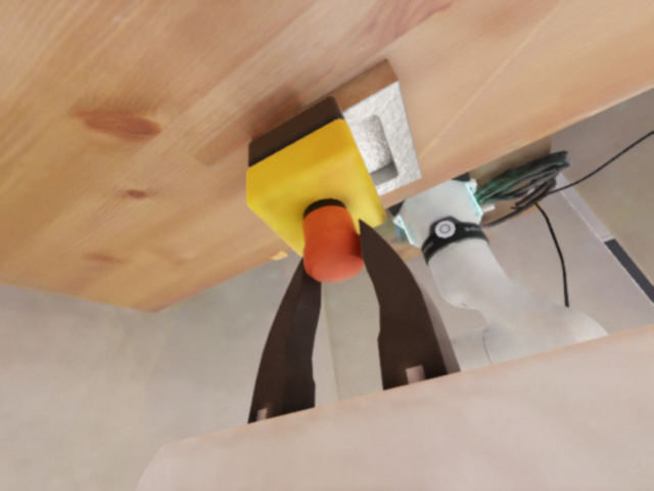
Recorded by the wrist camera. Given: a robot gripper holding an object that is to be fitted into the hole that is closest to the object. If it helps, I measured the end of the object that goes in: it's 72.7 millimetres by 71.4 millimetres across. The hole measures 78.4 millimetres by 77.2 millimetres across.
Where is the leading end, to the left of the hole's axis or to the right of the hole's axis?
left
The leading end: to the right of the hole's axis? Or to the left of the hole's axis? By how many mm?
28.4 mm left
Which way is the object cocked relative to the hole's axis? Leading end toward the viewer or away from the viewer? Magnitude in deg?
4° away
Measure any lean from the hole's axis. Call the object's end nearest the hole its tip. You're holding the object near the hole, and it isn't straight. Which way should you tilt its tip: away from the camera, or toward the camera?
toward
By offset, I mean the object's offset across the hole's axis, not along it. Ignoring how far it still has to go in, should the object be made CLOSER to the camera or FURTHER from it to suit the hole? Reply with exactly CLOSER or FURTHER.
FURTHER
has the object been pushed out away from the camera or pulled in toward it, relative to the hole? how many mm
pulled in toward the camera, 31.0 mm
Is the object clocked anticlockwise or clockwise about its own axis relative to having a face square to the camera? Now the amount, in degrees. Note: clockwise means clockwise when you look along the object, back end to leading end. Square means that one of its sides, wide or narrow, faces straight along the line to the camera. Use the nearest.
19° anticlockwise
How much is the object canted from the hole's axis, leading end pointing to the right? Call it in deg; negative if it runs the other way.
-1
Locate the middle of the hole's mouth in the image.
[348, 168]
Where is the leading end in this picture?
[310, 154]
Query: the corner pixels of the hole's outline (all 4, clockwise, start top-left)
[288, 159], [377, 112], [399, 176], [328, 207]
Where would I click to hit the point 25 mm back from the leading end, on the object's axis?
[314, 175]
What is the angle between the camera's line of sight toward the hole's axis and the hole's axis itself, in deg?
45
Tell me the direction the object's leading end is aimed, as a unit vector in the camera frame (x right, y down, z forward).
[-0.16, -0.81, 0.57]
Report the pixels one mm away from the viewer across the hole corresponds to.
0.8
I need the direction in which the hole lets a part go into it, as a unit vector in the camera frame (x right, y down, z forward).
[-0.16, -0.84, 0.51]
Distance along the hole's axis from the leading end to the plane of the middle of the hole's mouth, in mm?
6.4 mm
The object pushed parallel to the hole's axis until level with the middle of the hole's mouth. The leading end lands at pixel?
[309, 149]
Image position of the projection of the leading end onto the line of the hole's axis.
[350, 173]
